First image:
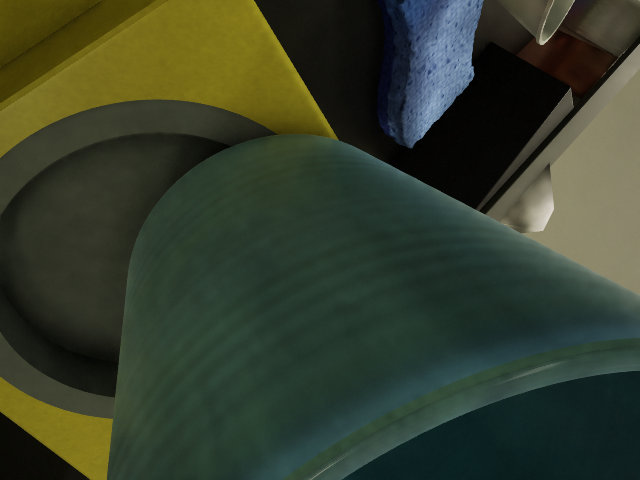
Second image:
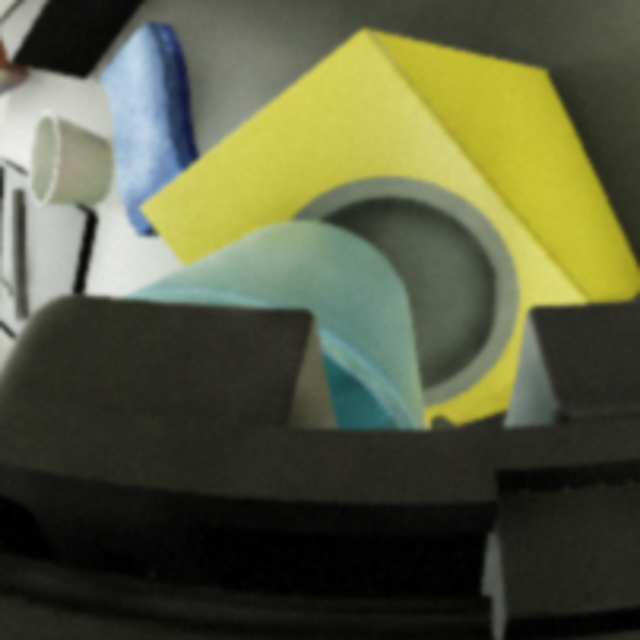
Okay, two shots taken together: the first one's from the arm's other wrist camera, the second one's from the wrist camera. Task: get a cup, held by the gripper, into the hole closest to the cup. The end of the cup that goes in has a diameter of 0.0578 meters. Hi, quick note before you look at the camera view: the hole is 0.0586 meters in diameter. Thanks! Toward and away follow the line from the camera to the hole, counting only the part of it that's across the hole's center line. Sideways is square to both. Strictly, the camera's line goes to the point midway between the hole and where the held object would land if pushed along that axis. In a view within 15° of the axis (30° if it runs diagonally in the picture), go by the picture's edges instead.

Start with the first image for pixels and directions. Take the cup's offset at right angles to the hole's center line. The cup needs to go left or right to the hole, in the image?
Left
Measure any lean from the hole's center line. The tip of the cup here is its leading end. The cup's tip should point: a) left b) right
b
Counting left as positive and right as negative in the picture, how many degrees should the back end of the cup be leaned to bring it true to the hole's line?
4°
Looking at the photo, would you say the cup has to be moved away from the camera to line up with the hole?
No
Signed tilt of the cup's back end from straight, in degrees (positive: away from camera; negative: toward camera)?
-5°
